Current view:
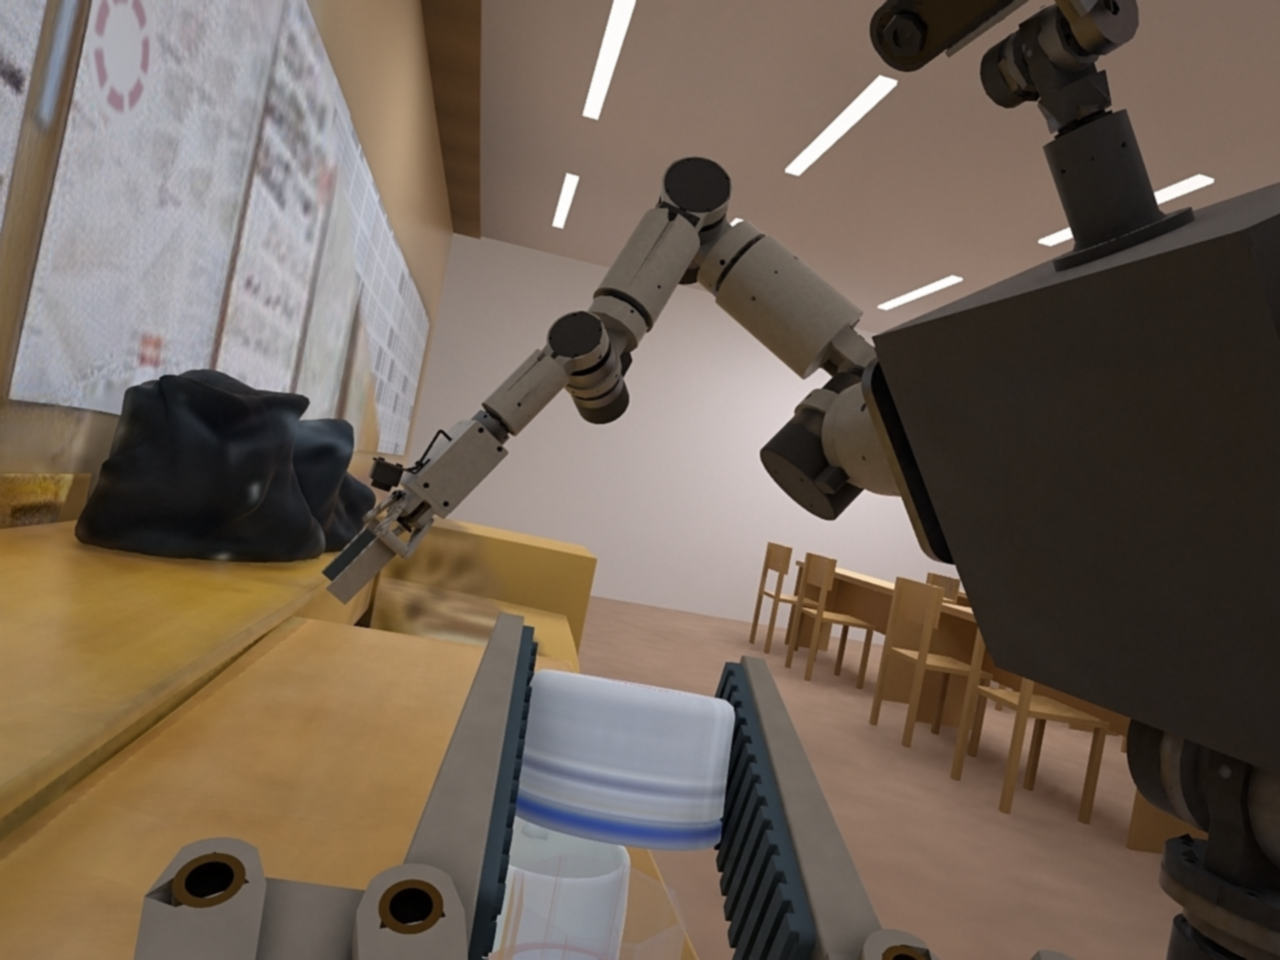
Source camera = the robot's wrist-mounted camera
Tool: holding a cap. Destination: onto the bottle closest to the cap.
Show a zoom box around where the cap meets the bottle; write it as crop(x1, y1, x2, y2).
crop(380, 590, 750, 960)
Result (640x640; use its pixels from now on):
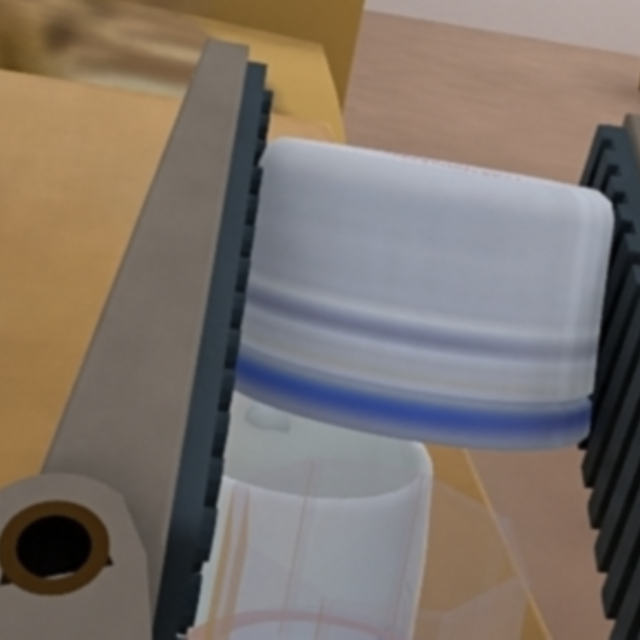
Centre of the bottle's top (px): [376, 531]
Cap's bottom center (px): [401, 399]
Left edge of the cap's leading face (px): [216, 367]
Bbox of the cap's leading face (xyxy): [213, 356, 588, 452]
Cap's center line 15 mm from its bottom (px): [428, 228]
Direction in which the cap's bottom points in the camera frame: [-0.16, 0.96, -0.22]
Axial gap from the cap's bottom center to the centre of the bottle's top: 12.0 mm
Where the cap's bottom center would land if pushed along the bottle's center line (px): [375, 532]
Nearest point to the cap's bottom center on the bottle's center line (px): [401, 398]
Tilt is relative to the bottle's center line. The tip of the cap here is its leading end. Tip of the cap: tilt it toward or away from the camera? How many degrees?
Away, 12°
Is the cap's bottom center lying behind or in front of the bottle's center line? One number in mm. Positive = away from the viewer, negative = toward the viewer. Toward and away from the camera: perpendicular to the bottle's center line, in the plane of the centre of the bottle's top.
-0.2
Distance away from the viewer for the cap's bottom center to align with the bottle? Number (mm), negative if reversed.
0.2
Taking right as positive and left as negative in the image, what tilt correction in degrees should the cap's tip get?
-2°
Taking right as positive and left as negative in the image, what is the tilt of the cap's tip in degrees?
2°
